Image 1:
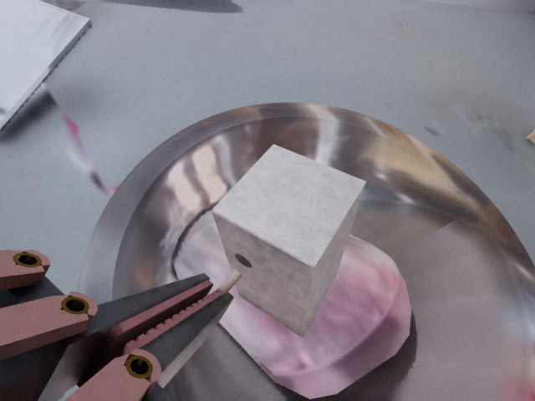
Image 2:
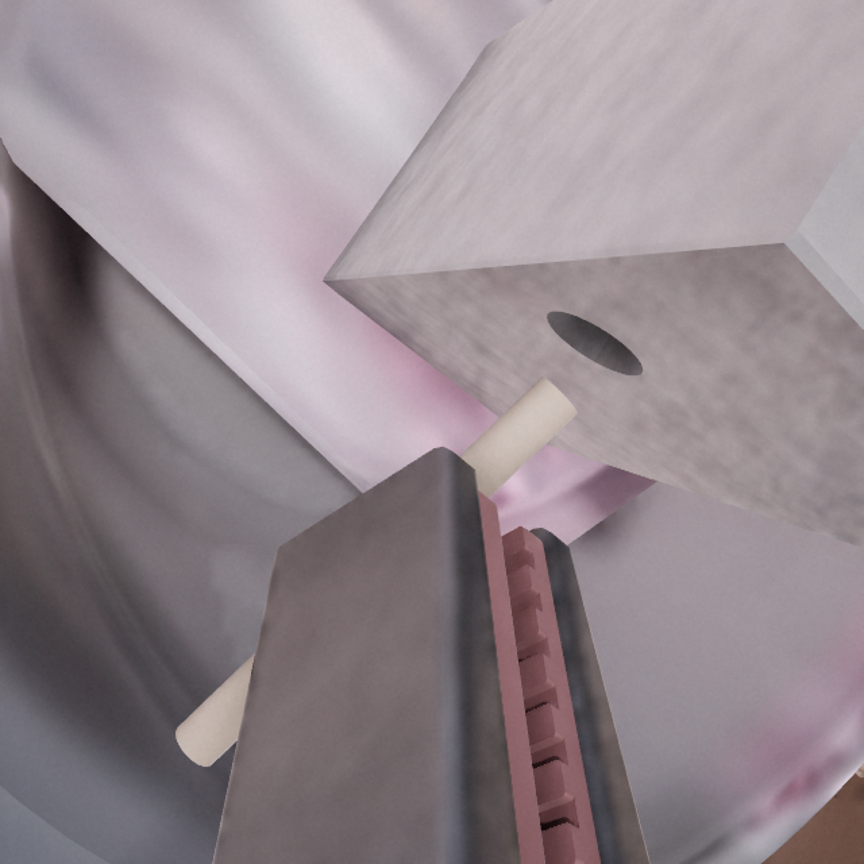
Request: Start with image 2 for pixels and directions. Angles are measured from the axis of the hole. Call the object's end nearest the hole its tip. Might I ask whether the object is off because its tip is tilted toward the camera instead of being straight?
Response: Yes
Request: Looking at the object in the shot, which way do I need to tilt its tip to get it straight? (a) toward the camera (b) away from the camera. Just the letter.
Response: b
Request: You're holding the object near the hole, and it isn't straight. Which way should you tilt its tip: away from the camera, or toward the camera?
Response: away
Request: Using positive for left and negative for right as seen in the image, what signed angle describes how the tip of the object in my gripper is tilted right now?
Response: -13°
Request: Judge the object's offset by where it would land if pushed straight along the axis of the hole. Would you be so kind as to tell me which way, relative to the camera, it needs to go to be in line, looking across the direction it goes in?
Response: Toward the camera
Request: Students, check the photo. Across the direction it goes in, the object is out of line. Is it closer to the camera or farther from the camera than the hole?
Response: Farther
